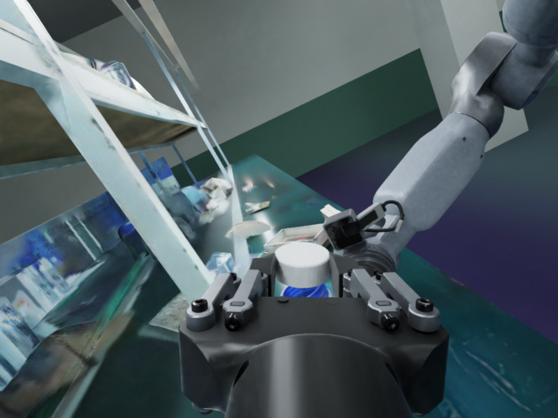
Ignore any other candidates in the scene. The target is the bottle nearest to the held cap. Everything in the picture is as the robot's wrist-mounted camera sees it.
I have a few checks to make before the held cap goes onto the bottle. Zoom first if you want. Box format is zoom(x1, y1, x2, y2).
zoom(240, 240, 350, 350)
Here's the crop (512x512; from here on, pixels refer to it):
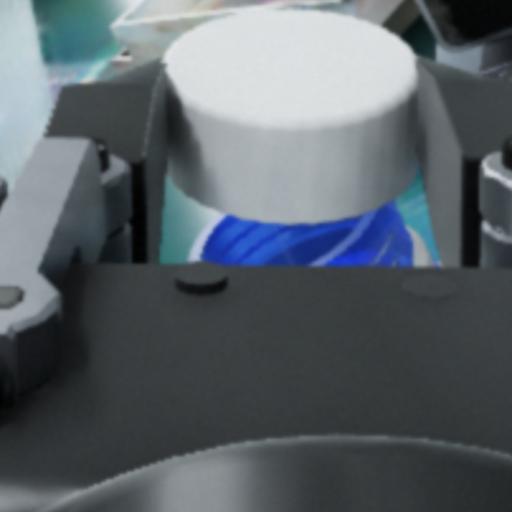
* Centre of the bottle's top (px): [283, 225]
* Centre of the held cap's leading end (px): [290, 156]
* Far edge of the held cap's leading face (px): [265, 96]
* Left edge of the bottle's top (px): [188, 273]
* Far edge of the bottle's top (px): [263, 182]
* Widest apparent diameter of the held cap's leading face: 258 px
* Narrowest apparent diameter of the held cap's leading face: 129 px
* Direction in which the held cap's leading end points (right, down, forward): [0.02, 0.95, 0.32]
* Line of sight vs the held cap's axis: 61 degrees
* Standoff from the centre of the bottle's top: 8.1 mm
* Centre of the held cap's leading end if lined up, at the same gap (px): [260, 179]
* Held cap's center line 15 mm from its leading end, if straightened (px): [247, 68]
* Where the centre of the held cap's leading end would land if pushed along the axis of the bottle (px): [312, 202]
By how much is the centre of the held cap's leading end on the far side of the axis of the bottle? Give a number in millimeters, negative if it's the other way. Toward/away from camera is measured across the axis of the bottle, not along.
2.3
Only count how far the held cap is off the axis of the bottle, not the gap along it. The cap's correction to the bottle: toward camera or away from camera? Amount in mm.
Toward camera, 2.3 mm.
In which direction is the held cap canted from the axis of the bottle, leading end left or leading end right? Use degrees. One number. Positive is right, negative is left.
-23
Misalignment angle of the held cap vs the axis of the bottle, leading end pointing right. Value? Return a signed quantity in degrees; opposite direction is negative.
-23
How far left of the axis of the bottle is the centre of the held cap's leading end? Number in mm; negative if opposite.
-5.3
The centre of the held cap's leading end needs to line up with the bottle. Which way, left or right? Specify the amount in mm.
Left, 5.3 mm
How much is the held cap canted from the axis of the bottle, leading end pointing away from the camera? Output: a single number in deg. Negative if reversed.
7
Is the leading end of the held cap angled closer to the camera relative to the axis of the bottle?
No
